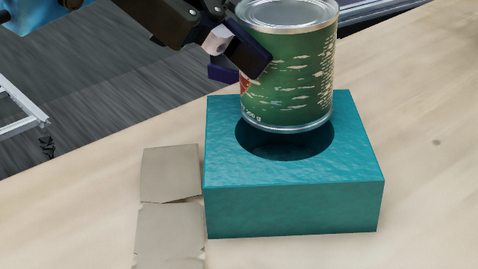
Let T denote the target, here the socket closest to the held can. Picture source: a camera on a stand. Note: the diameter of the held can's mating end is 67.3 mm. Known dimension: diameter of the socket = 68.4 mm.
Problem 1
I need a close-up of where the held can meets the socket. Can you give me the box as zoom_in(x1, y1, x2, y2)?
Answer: zoom_in(170, 0, 420, 250)
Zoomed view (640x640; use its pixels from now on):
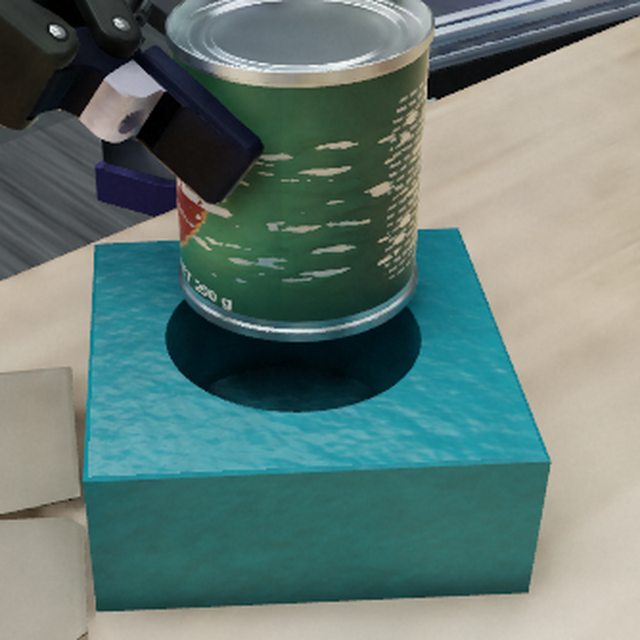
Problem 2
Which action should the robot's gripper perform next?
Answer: Move the held can 1 mm left and 25 mm toward the camera. Then push it straight in.
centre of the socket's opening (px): [292, 333]
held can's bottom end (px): [296, 275]
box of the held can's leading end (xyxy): [179, 217, 417, 342]
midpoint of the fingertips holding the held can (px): [321, 138]
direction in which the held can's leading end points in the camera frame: [0.05, 0.82, 0.57]
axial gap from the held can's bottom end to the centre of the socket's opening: 2 mm
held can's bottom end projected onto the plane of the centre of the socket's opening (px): [296, 281]
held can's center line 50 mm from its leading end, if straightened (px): [300, 115]
